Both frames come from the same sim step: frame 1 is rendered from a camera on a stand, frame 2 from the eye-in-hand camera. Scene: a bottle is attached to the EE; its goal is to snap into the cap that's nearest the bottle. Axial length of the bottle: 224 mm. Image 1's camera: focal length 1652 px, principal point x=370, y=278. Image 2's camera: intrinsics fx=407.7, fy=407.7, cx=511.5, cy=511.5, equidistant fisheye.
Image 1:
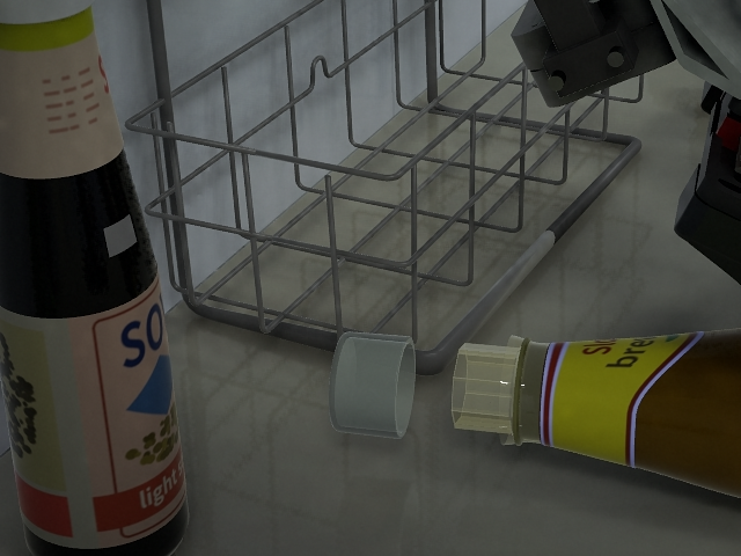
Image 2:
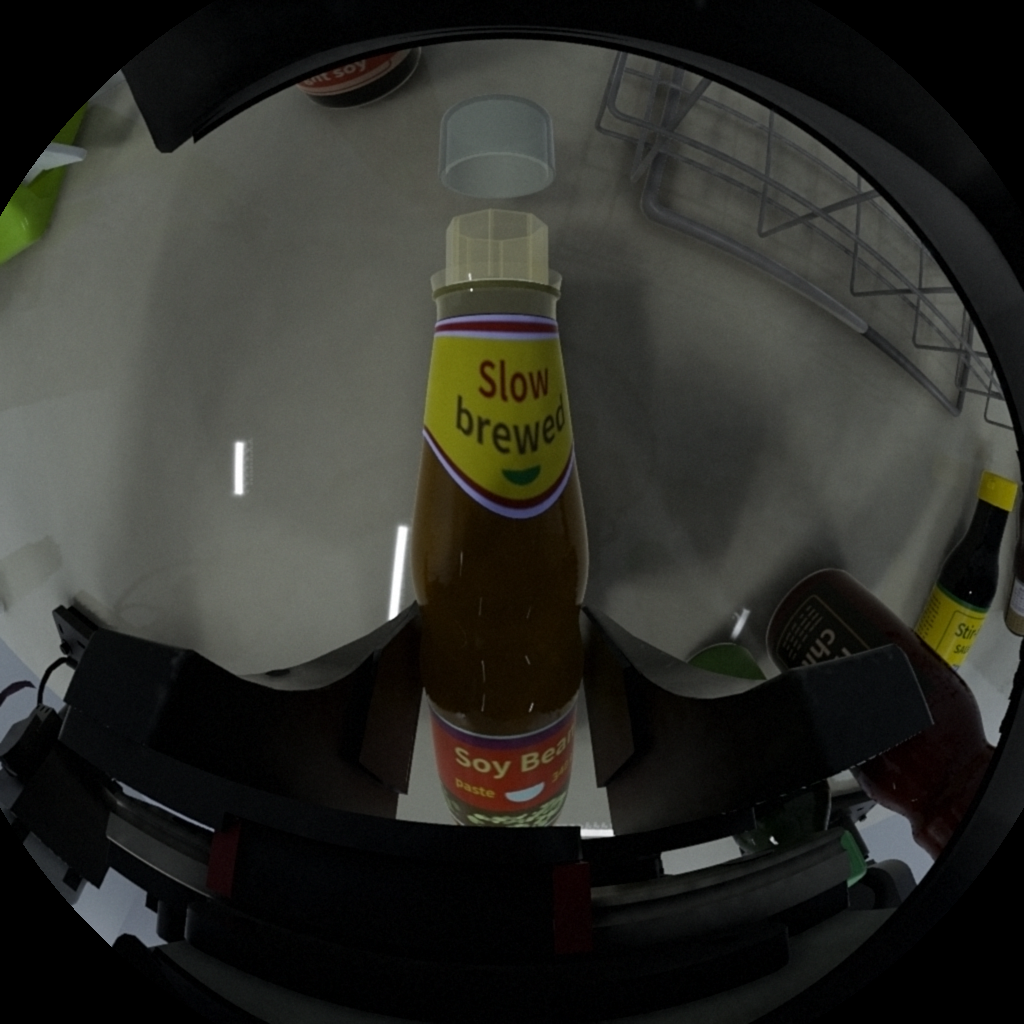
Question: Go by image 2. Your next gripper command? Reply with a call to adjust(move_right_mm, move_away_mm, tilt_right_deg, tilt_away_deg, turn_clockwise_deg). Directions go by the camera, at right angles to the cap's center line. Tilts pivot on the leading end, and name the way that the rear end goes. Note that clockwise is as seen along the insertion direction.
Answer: adjust(0.2, 2.9, 1, 1, 0)
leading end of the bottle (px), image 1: x=459, y=385
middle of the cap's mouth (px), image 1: x=405, y=387
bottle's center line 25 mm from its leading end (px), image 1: x=540, y=392
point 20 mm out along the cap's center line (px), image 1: x=469, y=394
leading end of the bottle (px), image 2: x=496, y=226
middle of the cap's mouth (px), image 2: x=496, y=177
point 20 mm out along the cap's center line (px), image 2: x=497, y=240
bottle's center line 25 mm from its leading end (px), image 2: x=496, y=315
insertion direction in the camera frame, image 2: [-0.01, -0.94, -0.34]
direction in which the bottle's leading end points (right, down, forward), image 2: [0.00, -0.94, -0.33]
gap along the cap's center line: 17.1 mm
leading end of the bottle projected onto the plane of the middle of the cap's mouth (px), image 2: x=496, y=173
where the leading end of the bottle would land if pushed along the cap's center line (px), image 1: x=405, y=380

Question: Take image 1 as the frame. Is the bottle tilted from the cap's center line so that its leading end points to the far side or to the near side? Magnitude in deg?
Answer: 0.9 deg to the far side
